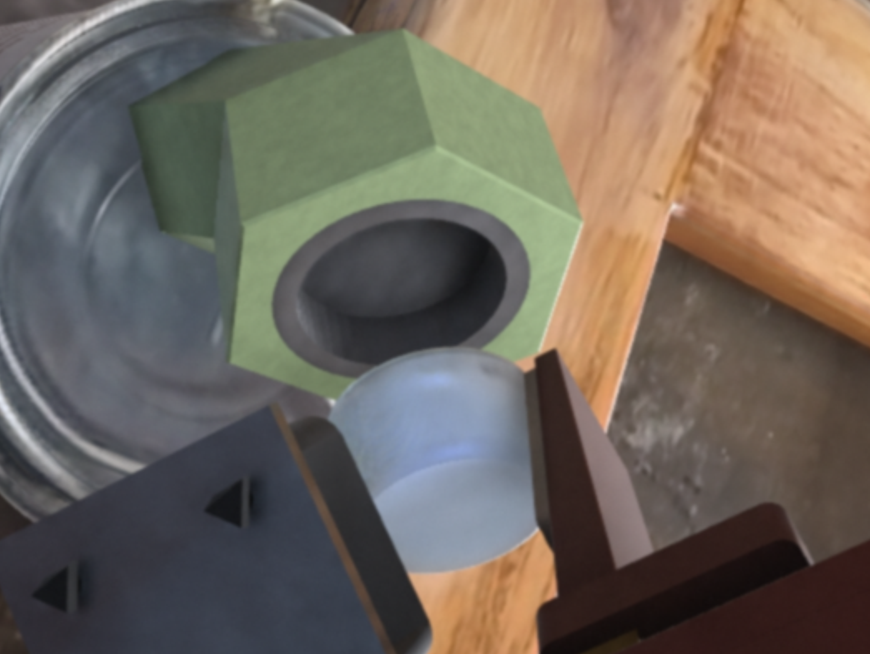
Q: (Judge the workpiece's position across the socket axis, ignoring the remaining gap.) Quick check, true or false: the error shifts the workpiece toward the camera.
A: False

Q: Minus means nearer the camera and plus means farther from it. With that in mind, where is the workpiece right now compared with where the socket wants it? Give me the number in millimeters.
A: +5.4 mm

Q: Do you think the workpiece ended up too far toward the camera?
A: No
